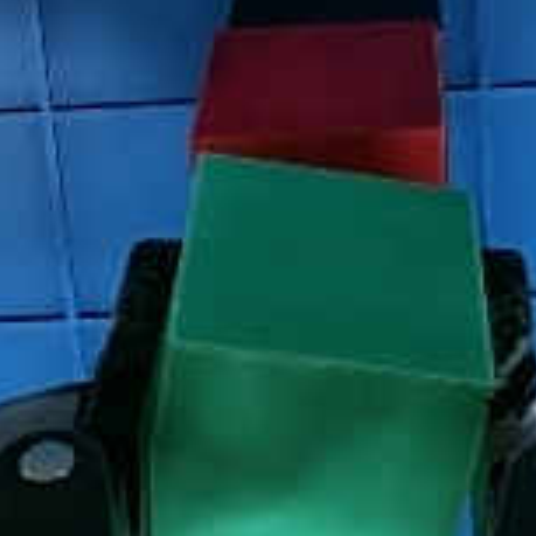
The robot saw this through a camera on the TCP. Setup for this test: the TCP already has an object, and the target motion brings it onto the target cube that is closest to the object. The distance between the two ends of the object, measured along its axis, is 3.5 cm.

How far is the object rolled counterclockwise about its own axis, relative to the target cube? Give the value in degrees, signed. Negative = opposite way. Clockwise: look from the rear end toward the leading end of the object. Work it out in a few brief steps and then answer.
Across its leading end, its midline runs from (180, 264) to (447, 302)
Matched to the target cube, that would run from (179, 290) to (449, 276)
So it's rolled about 13° clockwise
Answer: -13
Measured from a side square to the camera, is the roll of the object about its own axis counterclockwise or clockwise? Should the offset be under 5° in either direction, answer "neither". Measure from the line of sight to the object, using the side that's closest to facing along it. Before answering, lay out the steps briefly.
Across its leading end, its midline runs from (180, 264) to (447, 302)
Square to the camera, that would run from (179, 279) to (449, 287)
So it's rolled about 7° clockwise
Answer: clockwise
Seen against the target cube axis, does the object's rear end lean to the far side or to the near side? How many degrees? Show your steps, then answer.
If it were straight, the object would be seen about 34° from end-on
It's seen about 38° from end-on
Its rear end leans 38 - 34 = 4° to the far side, so its leading end points to the near side
Answer: far side, 4°
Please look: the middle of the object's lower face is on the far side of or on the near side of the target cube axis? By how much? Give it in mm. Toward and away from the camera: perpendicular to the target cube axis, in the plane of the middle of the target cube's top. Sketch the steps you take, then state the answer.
Leading end at (314, 283), target cube at (323, 246)
Gap along the axis ≈ 15.3 mm
Pushed straight on, it lands at (319, 218)
Its miss has a component of 27.2 px to the near side
Scale that way ≈ 6.36 px/mm
Offset = 27.2 / 6.36 = 4.3 mm
Answer: near side, 4.3 mm
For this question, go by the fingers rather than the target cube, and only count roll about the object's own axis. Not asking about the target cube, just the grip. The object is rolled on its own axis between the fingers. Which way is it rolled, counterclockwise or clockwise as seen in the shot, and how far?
Clockwise, 10°
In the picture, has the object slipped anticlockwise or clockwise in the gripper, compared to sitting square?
clockwise
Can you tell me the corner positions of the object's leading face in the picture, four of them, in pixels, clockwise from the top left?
(199, 149), (473, 189), (422, 408), (162, 373)
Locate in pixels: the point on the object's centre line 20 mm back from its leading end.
(310, 394)
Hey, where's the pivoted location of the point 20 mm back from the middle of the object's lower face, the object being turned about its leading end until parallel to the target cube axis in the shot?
(307, 384)
